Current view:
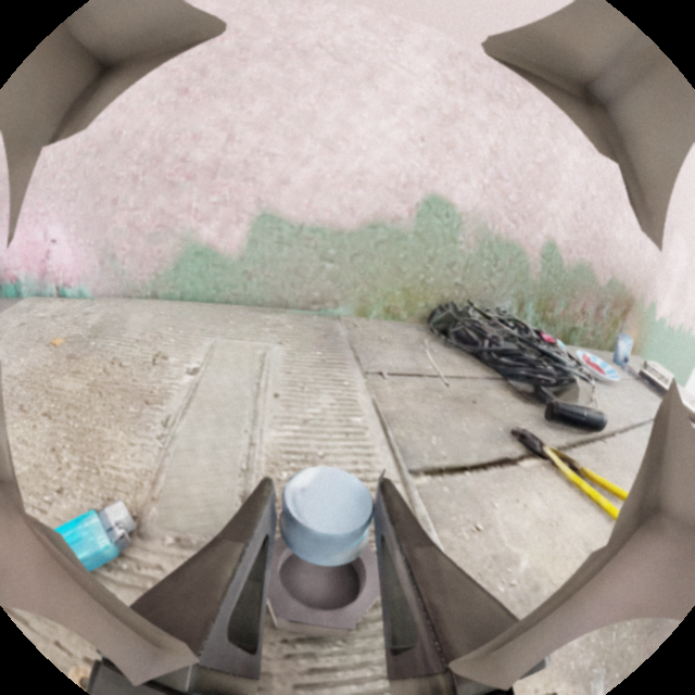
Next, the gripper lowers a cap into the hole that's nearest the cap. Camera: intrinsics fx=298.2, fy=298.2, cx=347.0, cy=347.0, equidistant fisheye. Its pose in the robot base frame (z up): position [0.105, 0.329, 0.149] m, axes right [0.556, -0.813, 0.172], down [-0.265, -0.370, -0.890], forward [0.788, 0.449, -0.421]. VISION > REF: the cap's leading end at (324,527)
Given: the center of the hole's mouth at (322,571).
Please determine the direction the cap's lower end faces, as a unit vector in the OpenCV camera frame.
[-0.19, 0.90, 0.40]

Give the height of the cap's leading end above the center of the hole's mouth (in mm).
19.4

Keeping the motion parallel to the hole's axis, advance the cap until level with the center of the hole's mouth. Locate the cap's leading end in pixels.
(319,548)

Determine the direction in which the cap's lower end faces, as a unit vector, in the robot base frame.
[-0.02, 0.00, -1.00]

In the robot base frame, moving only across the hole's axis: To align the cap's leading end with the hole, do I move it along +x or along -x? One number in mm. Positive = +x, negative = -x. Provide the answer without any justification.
-7.9

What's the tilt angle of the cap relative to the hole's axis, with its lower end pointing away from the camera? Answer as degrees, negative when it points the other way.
-1

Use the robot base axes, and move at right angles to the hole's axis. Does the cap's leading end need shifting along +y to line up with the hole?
No

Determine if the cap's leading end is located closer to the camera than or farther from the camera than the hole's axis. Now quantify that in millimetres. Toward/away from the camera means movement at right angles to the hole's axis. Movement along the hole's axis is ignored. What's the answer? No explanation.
10.4 mm farther

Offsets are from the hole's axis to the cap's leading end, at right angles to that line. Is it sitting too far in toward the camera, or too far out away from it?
Too far out away from it

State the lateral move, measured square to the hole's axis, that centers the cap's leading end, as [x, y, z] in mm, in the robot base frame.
[-7.9, -7.9, 0.0]
